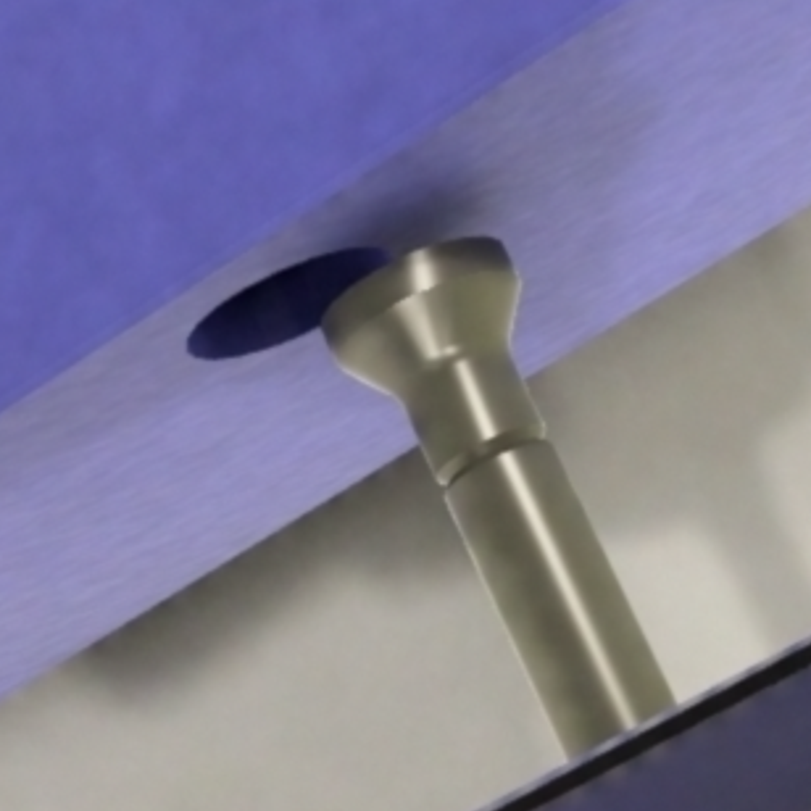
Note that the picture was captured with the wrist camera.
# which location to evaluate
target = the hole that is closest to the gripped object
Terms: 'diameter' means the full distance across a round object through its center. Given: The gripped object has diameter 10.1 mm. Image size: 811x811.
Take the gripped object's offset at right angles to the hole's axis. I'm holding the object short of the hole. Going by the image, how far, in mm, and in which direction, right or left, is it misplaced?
5.9 mm, right

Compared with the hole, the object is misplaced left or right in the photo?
Right

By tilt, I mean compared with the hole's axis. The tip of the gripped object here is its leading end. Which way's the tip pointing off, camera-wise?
Away from the camera.

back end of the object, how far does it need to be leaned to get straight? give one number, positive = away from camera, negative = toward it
+2°
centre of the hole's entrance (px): [290, 304]
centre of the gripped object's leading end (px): [409, 280]
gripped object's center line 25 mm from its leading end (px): [622, 732]
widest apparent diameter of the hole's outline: 225 px
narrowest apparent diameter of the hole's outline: 69 px
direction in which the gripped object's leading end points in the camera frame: [-0.43, -0.85, 0.32]
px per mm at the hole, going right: 19.8
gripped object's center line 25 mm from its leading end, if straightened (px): [625, 732]
